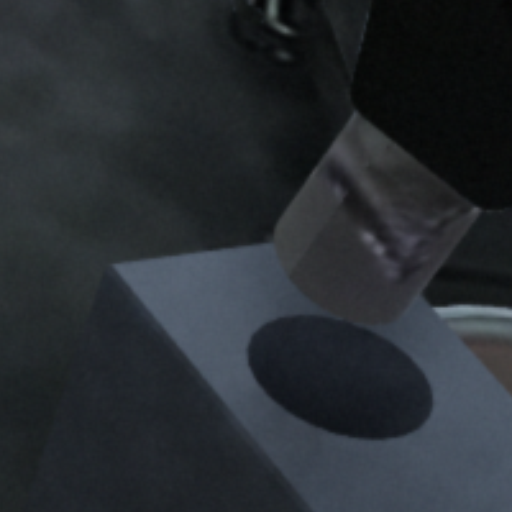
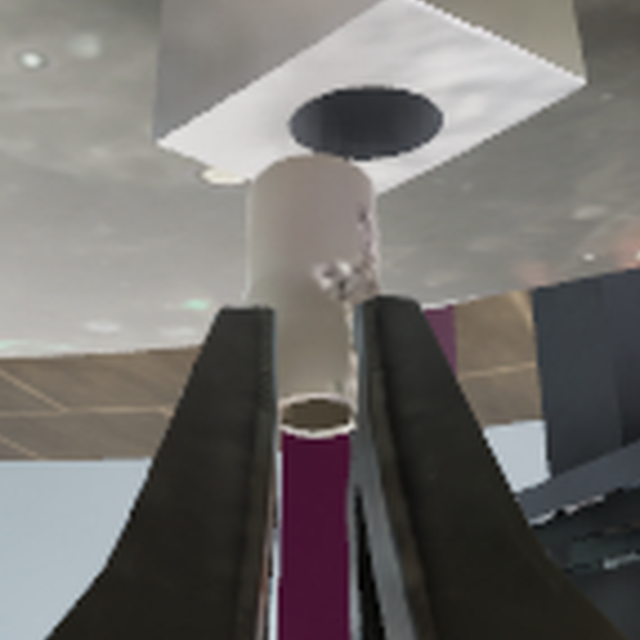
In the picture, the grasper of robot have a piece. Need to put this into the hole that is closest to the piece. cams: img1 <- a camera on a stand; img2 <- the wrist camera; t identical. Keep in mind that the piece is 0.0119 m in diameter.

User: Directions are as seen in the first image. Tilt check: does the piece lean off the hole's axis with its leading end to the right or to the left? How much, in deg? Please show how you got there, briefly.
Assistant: Leading end at (338, 271)
10 mm back along its center line: (403, 181)
If it were straight, that would be at (377, 167)
The difference has a component of 29.3 px to the right
At about 13.31 px/mm, that's 29.3 / 13.31 = 2.2 mm
Its rear end leans asin(2.2 / 10) = 13° that way, so its leading end points to the left
Answer: Left, 13°
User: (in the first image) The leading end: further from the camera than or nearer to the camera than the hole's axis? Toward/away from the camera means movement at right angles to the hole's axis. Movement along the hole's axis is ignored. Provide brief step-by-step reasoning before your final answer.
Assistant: The first image: leading end at (338, 271), hole at (340, 376)
The second image: leading end at (311, 190), hole at (365, 125)
Let g be the gap along the axis, d the offset away from the first image's camera, and s the offset to the right in the first image
s ≈ -2.9 mm
In the first image it looks 7.5 mm out along the axis: 0.83 g + 0.56 d = 7.5
In the second image it looks -5.4 mm across the axis (right is positive): -1.0 d = -5.4
Solving: g = 5.4 mm, d = 5.4 mm
Answer: Further
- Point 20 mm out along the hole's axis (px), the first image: (420, 166)
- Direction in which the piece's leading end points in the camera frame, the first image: [-0.45, 0.72, 0.53]
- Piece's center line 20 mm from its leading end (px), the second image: (315, 366)
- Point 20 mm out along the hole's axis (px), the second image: (373, 318)
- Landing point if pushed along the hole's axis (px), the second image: (311, 142)
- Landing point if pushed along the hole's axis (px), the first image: (318, 325)
